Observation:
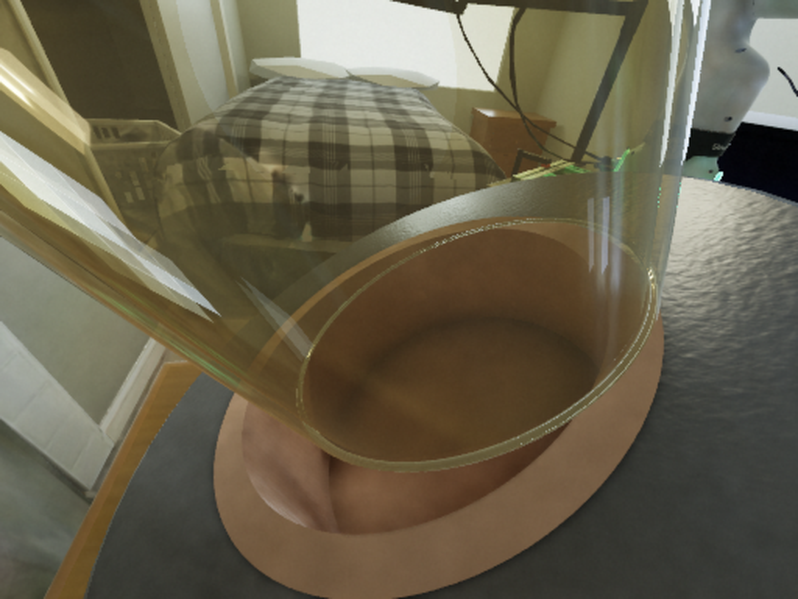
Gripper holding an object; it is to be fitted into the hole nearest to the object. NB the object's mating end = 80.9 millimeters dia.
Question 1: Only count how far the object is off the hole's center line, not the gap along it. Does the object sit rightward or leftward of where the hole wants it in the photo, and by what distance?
Rightward, 11 mm
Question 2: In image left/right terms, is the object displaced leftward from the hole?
No
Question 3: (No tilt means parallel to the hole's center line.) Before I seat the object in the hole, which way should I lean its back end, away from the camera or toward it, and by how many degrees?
Toward the camera, by 4.1 degrees.
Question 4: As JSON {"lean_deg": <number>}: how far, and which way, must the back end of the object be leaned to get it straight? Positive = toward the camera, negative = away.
{"lean_deg": 4.1}
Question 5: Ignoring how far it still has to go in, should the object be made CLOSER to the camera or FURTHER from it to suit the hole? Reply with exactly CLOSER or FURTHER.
FURTHER
